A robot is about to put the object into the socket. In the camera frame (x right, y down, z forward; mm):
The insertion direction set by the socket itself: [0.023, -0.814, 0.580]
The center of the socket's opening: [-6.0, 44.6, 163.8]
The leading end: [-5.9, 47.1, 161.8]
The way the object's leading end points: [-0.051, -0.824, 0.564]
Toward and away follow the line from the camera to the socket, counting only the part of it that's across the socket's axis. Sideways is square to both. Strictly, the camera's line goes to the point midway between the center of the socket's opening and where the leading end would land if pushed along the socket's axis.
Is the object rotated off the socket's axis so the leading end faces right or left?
left

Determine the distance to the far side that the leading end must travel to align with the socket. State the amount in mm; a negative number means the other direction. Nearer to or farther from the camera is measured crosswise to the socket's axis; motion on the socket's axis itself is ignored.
0.2

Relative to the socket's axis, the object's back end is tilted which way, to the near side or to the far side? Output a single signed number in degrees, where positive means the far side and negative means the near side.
1
